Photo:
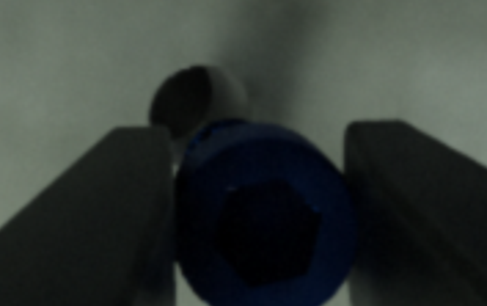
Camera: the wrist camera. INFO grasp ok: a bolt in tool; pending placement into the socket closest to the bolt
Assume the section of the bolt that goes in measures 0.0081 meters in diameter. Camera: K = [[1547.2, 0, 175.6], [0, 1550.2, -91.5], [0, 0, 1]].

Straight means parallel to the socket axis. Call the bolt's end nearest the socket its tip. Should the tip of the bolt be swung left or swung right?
It should be swung left.
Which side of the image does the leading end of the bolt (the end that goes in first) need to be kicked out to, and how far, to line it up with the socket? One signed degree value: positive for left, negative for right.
10°
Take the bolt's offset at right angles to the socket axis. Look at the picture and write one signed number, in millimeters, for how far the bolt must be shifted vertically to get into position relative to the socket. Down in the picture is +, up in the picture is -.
-3.7 mm
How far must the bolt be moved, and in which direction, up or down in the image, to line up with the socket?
3.7 mm up
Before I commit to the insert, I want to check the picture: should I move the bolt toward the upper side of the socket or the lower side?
Move it toward the upper side in the picture.
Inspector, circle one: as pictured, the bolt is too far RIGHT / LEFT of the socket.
Right
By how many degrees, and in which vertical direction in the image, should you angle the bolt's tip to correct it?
3° up
